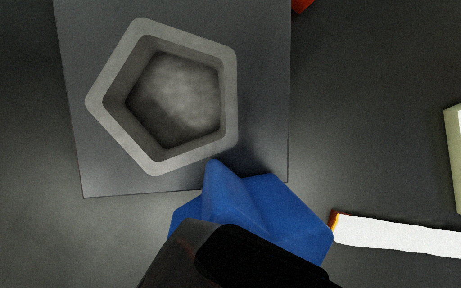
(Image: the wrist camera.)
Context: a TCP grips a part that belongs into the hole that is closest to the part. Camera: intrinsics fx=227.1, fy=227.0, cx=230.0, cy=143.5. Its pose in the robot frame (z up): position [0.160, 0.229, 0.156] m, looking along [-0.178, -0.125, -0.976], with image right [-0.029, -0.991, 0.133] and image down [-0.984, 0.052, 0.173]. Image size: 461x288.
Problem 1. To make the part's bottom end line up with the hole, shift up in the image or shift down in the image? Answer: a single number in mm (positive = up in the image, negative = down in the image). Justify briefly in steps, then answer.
Leading end at [230, 210], hole at [170, 100]
Gap along the axis ≈ 0.6 mm
Pushed straight in, it lands at [230, 209]
Its miss has a component of 109.9 px down in the image
Scale that way ≈ 2.6 px/mm
Offset = 109.9 / 2.6 = 42.3 mm
Final answer: 42.3

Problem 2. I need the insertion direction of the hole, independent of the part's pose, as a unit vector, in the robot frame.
[0.00, 0.00, -1.00]

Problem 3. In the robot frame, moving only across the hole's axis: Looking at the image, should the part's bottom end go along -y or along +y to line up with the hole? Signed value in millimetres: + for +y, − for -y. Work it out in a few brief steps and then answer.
Move right ≈ -21.2 mm, along [-0.03, -1.00, 0.00]
Move down in the image ≈ -42.2 mm, along [-1.00, 0.03, 0.00]
y: -21.2 × -1.0 + -42.2 × 0.03 = 19.9 mm
Final answer: 19.9

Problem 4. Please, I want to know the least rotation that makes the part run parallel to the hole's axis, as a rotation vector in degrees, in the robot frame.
[0, 1, 0]

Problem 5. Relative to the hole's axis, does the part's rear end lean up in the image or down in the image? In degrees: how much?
down, 1°
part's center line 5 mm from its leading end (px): [232, 216]
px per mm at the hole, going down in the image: 2.9
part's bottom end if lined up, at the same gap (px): [170, 100]
